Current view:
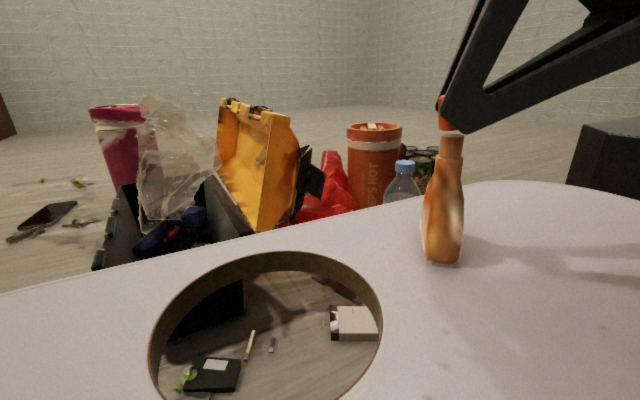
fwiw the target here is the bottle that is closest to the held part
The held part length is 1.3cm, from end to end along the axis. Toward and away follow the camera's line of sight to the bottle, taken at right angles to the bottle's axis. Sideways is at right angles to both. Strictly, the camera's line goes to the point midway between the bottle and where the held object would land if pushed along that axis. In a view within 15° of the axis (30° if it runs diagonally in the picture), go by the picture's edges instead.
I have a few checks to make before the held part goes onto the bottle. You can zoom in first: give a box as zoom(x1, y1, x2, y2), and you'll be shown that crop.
zoom(410, 80, 510, 180)
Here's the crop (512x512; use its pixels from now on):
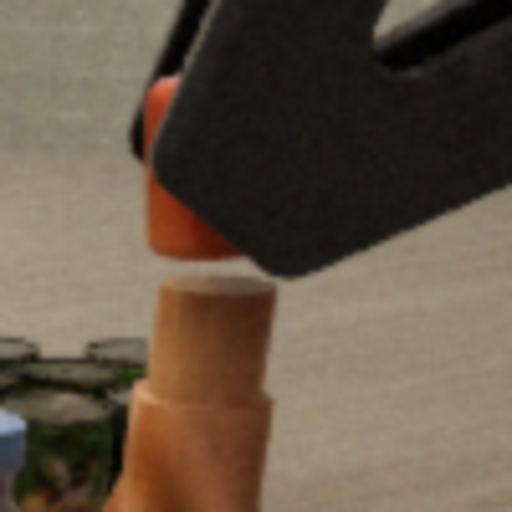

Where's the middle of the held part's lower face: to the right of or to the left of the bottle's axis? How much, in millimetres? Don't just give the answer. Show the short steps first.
Bottom at [230, 246], bottle at [218, 284]
Gap along the axis ≈ 3.8 mm
Pushed straight on, it lands at [223, 294]
Its miss has a component of 6.9 px to the right
Scale that way ≈ 13.16 px/mm
Offset = 6.9 / 13.16 = 0.5 mm
So: Right, 0.5 mm

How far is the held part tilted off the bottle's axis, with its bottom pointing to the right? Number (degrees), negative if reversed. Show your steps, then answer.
Bottom at [230, 246]
10 mm back along its center line: [229, 117]
If it were straight, that would be at [248, 115]
The difference has a component of 19.4 px to the left
At about 14.01 px/mm, that's 19.4 / 14.01 = 1.4 mm
Its rear end leans asin(1.4 / 10) = 8° that way, so its bottom points to the right
So: 8
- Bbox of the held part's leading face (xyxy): [145, 228, 317, 264]
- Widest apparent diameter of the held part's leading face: 173 px
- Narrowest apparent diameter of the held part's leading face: 32 px
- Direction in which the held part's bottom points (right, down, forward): [0.17, 0.91, 0.36]
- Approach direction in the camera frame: [0.03, 0.92, 0.38]
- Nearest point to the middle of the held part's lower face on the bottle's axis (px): [224, 237]
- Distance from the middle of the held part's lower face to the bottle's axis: 4.5 mm
